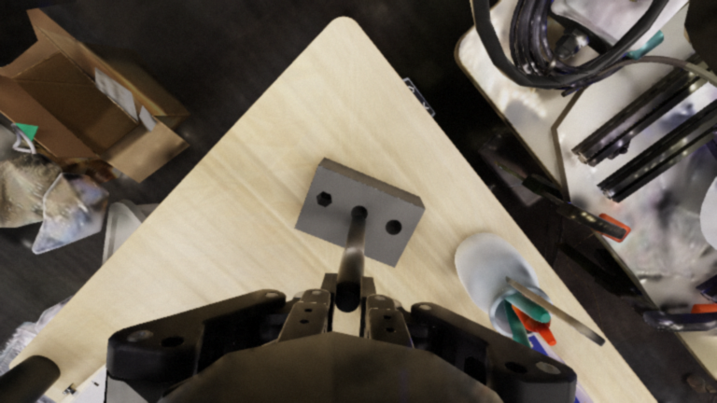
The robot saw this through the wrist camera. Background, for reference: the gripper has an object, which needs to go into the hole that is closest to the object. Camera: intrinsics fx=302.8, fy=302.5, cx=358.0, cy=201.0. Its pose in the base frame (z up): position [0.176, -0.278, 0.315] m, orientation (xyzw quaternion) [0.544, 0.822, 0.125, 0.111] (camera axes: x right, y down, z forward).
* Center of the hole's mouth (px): (359, 213)
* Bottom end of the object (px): (358, 222)
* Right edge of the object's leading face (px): (365, 223)
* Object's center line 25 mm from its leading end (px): (357, 231)
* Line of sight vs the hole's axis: 21°
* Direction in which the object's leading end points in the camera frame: [0.04, -0.25, 0.97]
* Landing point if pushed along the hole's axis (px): (358, 220)
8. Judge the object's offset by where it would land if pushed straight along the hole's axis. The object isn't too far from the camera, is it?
Yes, it is.
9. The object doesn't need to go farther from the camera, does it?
No, it doesn't.
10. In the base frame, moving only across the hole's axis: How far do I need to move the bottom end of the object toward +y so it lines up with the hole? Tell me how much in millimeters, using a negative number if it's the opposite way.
-2.0
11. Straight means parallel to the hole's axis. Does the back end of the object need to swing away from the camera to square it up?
Yes
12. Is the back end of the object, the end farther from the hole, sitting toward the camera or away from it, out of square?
Toward the camera
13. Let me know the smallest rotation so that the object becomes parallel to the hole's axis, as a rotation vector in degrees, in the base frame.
[-2, 4, 0]
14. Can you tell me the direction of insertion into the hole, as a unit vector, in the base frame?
[0.00, 0.00, -1.00]
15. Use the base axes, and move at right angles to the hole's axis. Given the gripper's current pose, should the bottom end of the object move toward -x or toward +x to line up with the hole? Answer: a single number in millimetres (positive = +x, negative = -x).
-6.8
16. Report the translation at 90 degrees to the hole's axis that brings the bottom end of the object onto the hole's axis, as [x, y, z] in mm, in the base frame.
[-6.8, -2.0, 0.0]
